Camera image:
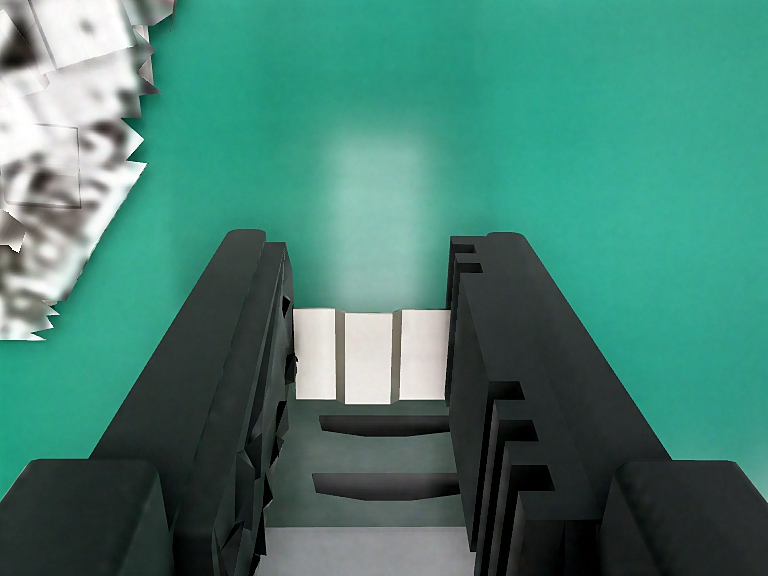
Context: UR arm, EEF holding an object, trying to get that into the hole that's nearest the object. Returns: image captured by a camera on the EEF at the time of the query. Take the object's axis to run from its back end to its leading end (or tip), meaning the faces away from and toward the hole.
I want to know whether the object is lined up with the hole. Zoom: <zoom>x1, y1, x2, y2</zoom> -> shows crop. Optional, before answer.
<zoom>190, 216, 550, 576</zoom>
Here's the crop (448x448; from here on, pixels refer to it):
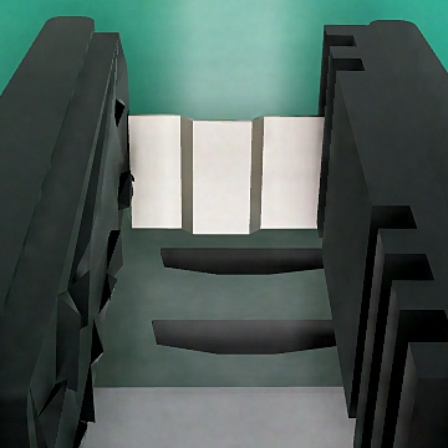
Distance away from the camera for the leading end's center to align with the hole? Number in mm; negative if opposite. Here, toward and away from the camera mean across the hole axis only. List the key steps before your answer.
Leading end at (230, 224), hole at (255, 336)
Gap along the axis ≈ 12.0 mm
Pushed straight in, it lands at (228, 339)
Its miss has a component of 3.9 px nearer to the camera
Scale that way ≈ 7.39 px/mm
Offset = 3.9 / 7.39 = 0.5 mm
So: 0.5
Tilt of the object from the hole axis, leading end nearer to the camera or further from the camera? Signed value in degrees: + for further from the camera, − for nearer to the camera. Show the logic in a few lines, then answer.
Leading end at (230, 224)
10 mm back along its center line: (231, 115)
If it were straight, that would be at (231, 116)
The difference has a component of 0.7 px further from the camera
At about 5.37 px/mm, that's 0.7 / 5.37 = 0.1 mm
Its back end leans asin(0.1 / 10) = 1° that way, so its leading end points nearer to the camera
So: -1
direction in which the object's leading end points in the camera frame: [-0.02, 0.92, 0.38]
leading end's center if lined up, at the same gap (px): (258, 222)
